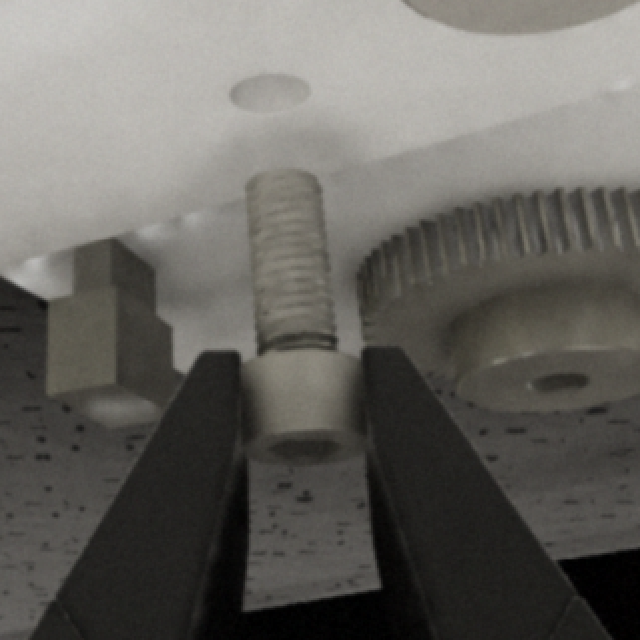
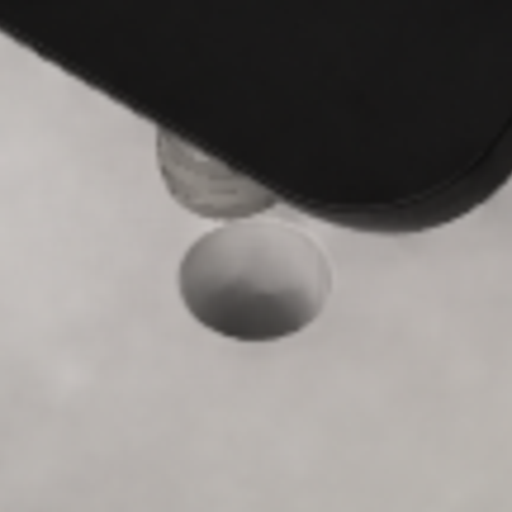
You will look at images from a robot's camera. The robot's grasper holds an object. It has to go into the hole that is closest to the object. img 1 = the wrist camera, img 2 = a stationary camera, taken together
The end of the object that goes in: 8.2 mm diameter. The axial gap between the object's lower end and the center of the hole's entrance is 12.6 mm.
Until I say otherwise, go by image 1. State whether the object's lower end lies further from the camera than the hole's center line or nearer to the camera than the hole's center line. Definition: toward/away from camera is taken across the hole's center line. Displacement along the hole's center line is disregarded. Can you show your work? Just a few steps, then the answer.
Image 1: leading end at (283, 185), hole at (270, 95)
Image 2: leading end at (227, 164), hole at (255, 277)
Let g be the gap along the axis, d the offset away from image 1's camera, and s the offset to the right in image 1
s ≈ 0.6 mm
In image 1 it looks 9.8 mm out along the axis: 0.86 g + 0.51 d = 9.8
In image 2 it looks -1.7 mm across the axis (right is positive): 0.59 d - 0.81 s = -1.7
Solving: g = 12.6 mm, d = -2.1 mm
So: nearer
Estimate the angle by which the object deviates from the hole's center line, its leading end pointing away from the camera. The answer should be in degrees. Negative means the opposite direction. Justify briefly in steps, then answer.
If it were straight, the object would be seen about 63° from end-on
It's seen about 63° from end-on
Its tail end leans 63 - 63 = 0°
So: 0
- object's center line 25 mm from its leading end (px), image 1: (303, 414)
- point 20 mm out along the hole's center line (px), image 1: (283, 257)
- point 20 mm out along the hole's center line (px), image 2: (256, 68)
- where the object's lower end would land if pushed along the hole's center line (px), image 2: (228, 293)
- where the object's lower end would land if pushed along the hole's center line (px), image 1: (275, 86)
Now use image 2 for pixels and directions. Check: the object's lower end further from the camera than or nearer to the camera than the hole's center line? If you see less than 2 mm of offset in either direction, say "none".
none
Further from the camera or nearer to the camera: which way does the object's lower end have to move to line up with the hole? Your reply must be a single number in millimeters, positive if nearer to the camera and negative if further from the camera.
-1.2
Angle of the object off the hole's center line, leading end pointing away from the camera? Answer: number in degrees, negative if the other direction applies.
0
